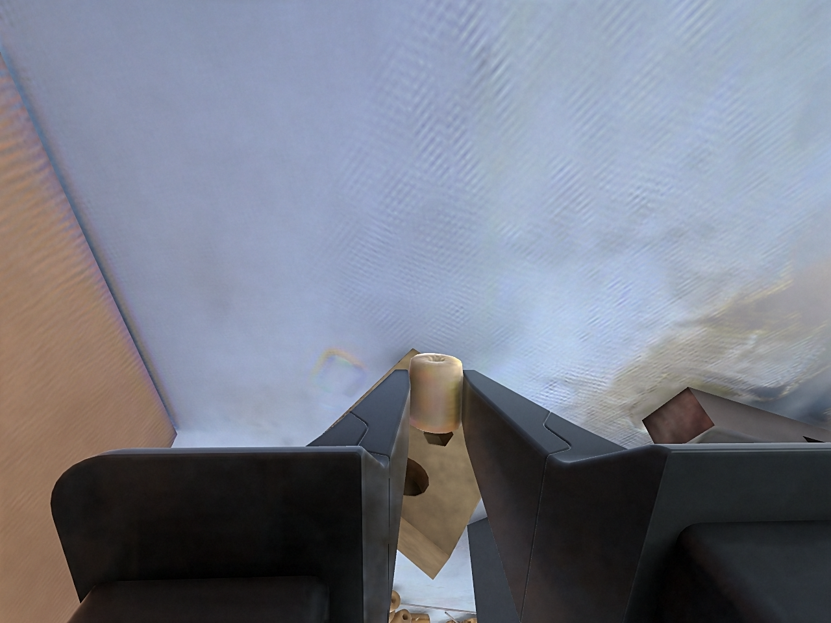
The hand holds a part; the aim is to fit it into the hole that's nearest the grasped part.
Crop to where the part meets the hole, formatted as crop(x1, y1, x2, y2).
crop(340, 320, 530, 510)
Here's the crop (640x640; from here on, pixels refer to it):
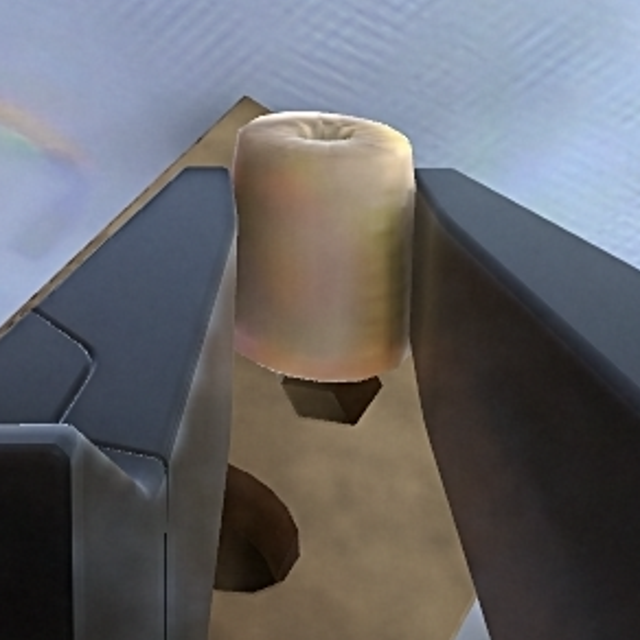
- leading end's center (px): (314, 343)
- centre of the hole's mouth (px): (218, 522)
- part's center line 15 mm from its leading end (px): (321, 183)
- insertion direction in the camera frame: [-0.19, 0.75, 0.64]
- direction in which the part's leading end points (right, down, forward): [-0.03, 0.97, 0.26]
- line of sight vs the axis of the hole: 28 degrees
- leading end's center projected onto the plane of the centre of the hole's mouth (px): (242, 523)
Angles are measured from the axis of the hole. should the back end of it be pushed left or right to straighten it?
right
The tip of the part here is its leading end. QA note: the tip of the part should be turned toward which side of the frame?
Left
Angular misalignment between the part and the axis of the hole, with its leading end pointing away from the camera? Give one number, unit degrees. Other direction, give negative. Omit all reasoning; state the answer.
-22
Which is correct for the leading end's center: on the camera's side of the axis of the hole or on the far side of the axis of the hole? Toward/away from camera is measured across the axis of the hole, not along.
far side
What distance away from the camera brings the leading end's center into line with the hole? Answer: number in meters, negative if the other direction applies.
-0.0010
